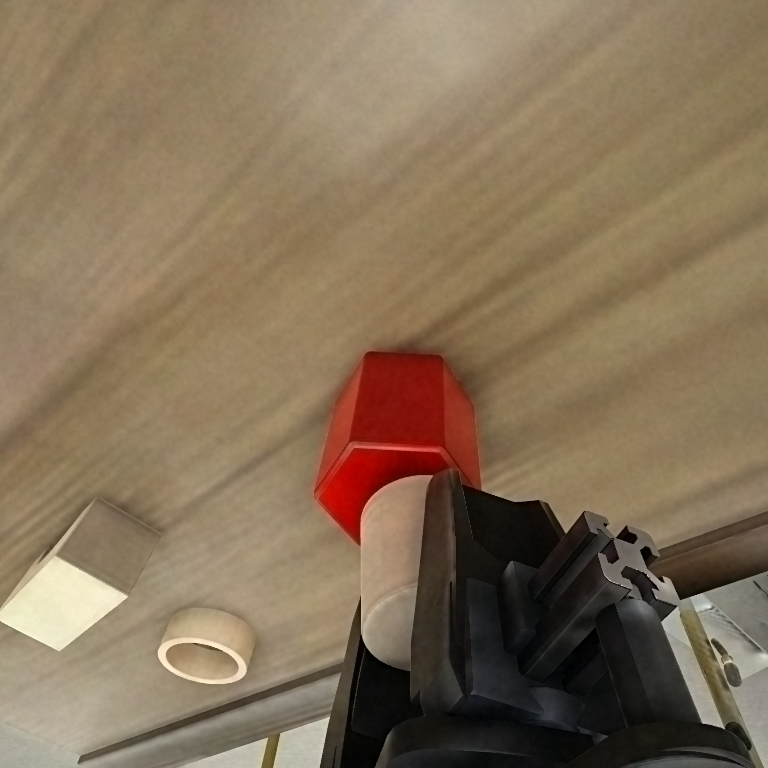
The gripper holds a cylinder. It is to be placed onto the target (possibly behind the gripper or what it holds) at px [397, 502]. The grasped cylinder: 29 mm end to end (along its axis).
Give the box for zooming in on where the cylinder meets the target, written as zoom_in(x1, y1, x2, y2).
zoom_in(210, 280, 600, 670)
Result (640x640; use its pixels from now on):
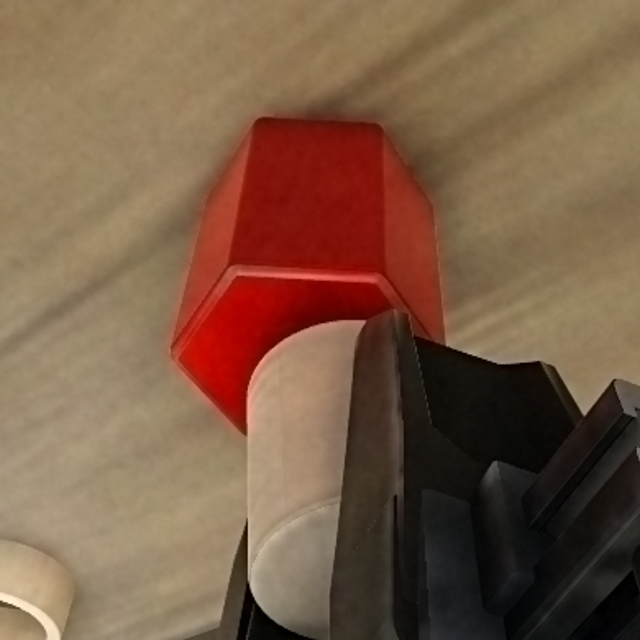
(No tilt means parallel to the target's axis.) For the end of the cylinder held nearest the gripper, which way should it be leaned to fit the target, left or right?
left
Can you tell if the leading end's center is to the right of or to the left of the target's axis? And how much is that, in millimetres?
6.0 mm right
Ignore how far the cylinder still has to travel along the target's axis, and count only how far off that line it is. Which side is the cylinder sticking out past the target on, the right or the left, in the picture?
right
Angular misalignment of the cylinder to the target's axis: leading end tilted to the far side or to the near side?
far side
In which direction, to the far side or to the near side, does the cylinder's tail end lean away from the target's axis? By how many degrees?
4° to the near side
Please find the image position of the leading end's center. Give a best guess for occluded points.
(346,392)
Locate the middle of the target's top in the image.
(306,365)
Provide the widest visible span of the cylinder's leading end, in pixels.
198
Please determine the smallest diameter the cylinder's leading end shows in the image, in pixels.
140
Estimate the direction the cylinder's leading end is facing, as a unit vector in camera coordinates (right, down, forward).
[-0.04, -0.53, 0.85]
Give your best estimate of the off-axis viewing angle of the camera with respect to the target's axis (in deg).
48
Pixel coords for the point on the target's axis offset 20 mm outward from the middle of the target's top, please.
(297,479)
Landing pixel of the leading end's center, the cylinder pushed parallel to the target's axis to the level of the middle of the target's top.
(347,363)
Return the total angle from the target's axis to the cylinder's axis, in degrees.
8
